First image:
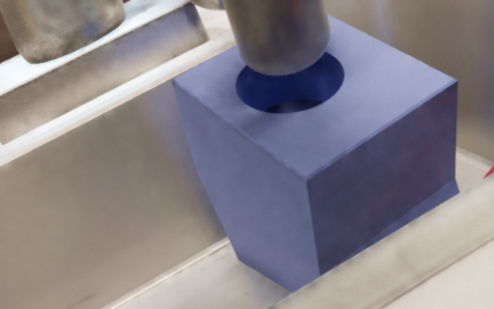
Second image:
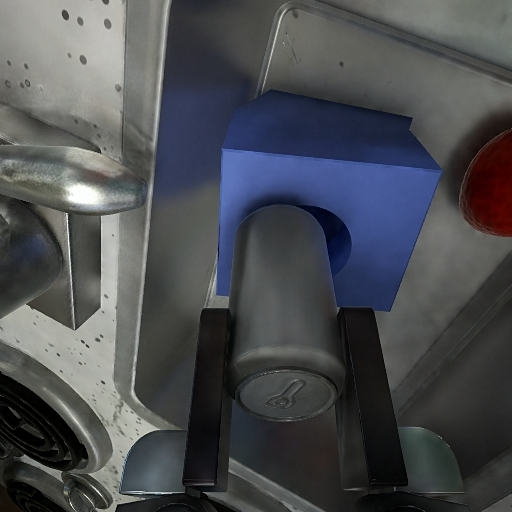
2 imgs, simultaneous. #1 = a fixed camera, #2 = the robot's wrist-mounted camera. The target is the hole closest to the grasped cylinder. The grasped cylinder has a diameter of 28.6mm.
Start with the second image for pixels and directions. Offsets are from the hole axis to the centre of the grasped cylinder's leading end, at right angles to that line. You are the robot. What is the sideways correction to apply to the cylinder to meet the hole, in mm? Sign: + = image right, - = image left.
+7.3 mm
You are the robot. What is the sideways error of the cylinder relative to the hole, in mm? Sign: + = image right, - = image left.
-7.3 mm
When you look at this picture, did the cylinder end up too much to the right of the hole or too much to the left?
left
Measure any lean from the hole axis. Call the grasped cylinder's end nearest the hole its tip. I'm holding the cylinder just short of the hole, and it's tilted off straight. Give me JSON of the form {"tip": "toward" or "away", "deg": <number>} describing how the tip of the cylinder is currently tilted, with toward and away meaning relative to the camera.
{"tip": "toward", "deg": 8}
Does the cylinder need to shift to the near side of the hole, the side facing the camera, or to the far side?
far
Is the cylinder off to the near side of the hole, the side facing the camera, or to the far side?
near
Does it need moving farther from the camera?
Yes.
